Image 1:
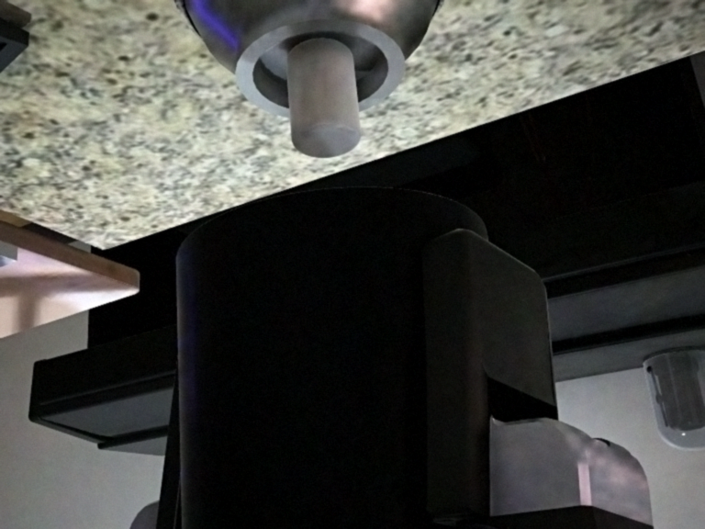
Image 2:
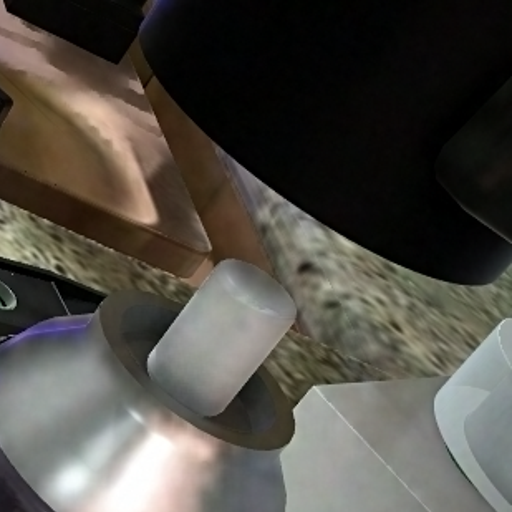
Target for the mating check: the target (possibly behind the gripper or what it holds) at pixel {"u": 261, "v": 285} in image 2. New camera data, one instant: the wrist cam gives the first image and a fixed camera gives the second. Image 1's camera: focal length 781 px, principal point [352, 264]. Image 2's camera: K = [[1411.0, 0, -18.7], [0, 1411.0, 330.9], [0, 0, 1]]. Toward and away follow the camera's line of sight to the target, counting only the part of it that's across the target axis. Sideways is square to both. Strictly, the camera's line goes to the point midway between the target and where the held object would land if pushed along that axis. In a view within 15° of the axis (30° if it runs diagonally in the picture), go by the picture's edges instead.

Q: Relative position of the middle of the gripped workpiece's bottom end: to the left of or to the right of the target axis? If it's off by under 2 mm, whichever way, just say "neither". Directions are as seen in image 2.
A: Left

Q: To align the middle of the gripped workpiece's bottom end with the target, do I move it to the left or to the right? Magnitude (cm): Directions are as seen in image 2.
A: 0.47 cm right

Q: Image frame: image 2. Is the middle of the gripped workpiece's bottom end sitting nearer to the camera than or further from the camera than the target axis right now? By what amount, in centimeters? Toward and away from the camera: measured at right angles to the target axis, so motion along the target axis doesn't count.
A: 0.03 cm further

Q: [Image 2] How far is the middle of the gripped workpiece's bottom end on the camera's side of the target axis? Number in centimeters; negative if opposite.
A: -0.03

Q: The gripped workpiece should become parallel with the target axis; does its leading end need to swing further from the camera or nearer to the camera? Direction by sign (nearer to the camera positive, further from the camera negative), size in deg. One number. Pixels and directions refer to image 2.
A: 0
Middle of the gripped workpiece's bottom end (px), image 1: [333, 255]
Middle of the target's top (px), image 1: [327, 144]
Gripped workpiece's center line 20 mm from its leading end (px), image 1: [344, 372]
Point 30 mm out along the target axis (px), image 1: [341, 311]
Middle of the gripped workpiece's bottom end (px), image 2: [320, 144]
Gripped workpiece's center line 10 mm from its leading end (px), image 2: [372, 75]
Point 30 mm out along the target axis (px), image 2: [413, 89]
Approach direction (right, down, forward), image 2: [-0.49, 0.73, 0.48]
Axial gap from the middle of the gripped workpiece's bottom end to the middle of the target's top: 1.86 cm
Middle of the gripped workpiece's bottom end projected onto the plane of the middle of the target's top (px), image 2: [231, 262]
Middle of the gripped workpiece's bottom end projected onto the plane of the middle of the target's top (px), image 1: [324, 157]
